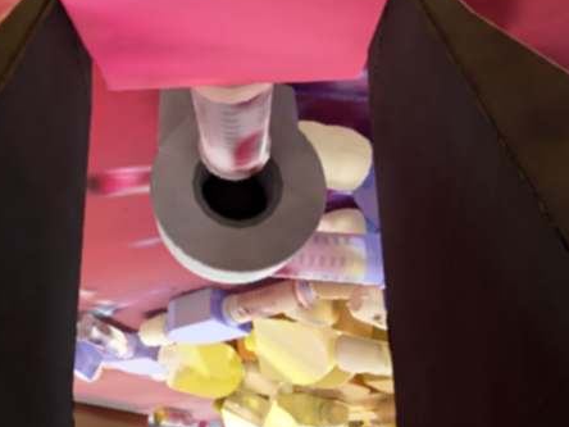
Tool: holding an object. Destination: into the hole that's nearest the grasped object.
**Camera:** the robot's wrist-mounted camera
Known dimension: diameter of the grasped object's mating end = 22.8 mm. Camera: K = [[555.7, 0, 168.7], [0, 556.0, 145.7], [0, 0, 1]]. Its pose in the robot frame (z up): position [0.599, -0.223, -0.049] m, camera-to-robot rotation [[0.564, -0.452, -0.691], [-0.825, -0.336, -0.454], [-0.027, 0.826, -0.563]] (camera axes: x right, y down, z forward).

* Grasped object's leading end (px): [234, 146]
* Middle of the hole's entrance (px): [237, 183]
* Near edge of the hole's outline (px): [228, 219]
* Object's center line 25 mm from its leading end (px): [233, 117]
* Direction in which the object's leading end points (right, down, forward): [0.13, 0.34, 0.93]
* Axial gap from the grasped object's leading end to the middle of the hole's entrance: 2.1 mm
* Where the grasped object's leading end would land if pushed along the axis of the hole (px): [234, 149]
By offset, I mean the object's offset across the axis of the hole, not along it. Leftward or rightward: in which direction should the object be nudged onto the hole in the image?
Rightward
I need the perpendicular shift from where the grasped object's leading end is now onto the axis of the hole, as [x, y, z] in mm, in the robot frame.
[-1.9, -2.5, 11.5]
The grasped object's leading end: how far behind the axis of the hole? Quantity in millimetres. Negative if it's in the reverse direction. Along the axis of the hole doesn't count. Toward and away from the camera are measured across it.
+11.3
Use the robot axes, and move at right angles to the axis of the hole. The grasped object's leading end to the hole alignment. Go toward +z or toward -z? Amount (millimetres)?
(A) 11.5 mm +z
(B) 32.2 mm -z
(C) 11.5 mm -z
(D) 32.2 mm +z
A
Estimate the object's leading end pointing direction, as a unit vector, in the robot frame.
[-0.72, -0.64, -0.25]
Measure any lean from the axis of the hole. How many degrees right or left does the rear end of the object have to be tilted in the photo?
5° right.
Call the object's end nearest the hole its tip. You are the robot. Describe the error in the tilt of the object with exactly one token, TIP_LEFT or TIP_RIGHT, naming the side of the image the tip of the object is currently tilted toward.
TIP_RIGHT
